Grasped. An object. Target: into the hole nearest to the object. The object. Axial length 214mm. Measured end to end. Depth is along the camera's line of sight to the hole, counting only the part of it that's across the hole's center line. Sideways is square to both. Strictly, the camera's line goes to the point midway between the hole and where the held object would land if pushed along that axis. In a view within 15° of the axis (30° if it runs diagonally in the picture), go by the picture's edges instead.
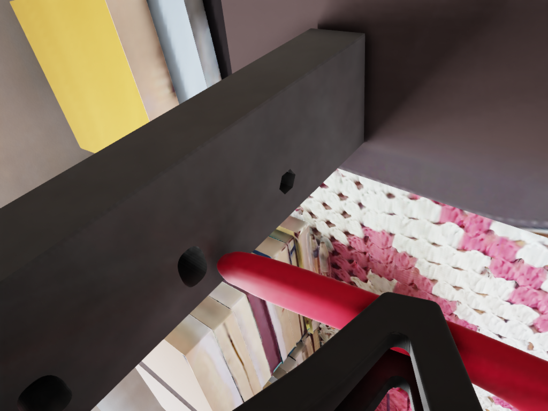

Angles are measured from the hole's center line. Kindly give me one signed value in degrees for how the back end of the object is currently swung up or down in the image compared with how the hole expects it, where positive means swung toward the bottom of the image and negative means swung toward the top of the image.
-7.0°
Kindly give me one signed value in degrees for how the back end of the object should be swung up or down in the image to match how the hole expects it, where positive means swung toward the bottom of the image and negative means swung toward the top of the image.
+7.0°
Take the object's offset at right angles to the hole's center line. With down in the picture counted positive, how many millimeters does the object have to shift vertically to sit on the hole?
7 mm
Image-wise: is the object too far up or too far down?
Too far up
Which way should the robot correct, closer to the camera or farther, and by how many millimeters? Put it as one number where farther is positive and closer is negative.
-8 mm
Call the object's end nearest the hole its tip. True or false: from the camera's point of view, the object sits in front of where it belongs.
False
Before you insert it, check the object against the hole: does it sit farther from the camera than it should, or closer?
Farther
